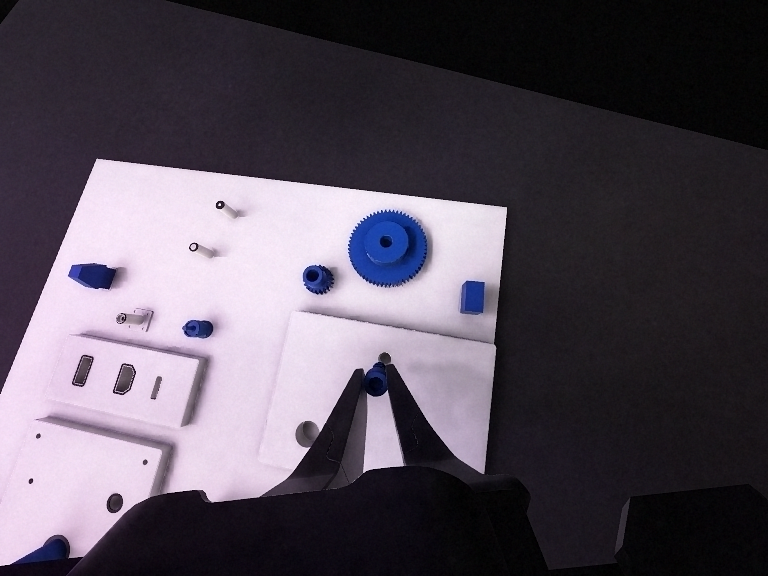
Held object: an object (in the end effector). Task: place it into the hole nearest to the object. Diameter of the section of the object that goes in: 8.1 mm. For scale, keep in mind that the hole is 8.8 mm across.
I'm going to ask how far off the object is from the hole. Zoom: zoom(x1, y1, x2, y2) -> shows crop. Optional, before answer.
zoom(330, 310, 430, 410)
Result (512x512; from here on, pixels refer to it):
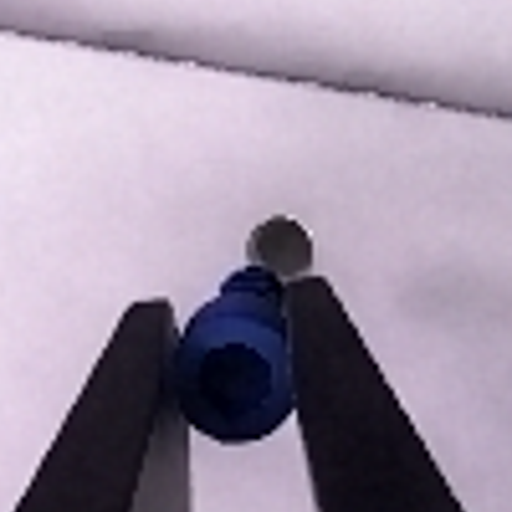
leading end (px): (253, 299)
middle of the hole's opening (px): (279, 249)
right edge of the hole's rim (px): (312, 250)
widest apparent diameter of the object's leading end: 71 px
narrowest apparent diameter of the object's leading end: 69 px
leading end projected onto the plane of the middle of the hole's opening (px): (273, 279)
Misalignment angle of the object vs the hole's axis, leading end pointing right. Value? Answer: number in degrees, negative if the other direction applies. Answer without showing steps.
-2
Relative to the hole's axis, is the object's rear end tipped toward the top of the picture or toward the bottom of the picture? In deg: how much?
down, 10 deg
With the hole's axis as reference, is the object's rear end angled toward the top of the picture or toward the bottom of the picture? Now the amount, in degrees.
down, 10 deg
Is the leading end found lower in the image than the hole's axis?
yes
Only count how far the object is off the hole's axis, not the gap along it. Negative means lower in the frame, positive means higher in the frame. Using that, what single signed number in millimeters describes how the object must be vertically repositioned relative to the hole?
+4.0 mm
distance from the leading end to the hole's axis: 4.1 mm
